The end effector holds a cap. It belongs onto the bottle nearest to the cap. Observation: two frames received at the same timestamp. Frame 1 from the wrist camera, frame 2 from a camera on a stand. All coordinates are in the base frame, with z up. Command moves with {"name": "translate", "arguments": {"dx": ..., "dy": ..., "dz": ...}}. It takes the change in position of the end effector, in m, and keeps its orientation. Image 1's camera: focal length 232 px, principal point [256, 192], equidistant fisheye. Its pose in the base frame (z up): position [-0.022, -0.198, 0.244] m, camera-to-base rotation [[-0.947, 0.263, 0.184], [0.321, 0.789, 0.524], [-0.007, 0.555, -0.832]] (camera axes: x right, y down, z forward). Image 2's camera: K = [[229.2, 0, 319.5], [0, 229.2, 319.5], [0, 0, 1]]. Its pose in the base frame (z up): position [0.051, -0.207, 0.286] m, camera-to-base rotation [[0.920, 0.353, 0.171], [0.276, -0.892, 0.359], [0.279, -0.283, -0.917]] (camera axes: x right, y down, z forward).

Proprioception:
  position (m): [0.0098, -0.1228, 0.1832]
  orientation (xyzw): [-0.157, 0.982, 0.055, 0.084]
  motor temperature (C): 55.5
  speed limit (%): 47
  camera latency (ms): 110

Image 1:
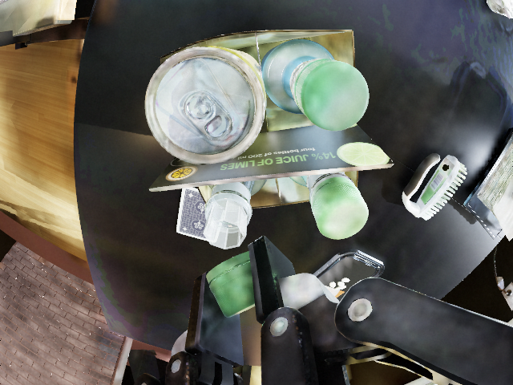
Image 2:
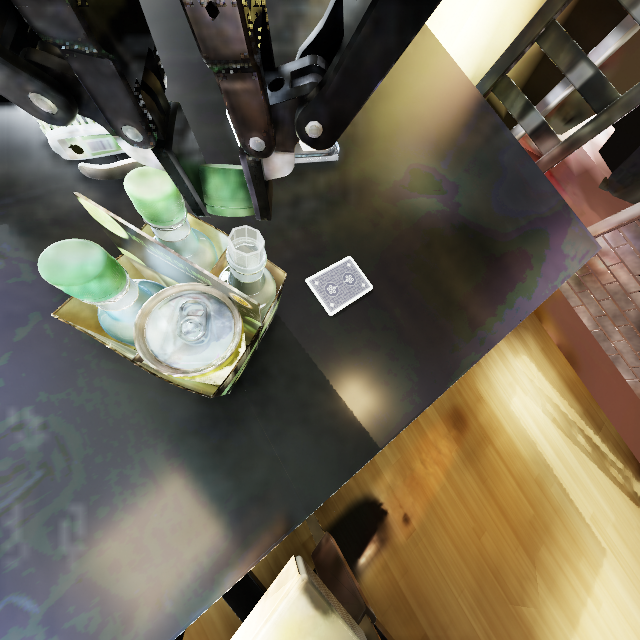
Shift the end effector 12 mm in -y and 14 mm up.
{"name": "translate", "arguments": {"dx": 0.0000, "dy": -0.0120, "dz": 0.0140}}

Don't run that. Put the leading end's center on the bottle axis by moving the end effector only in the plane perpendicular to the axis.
{"name": "translate", "arguments": {"dx": 0.0064, "dy": -0.0004, "dz": 0.0000}}

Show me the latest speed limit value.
47%
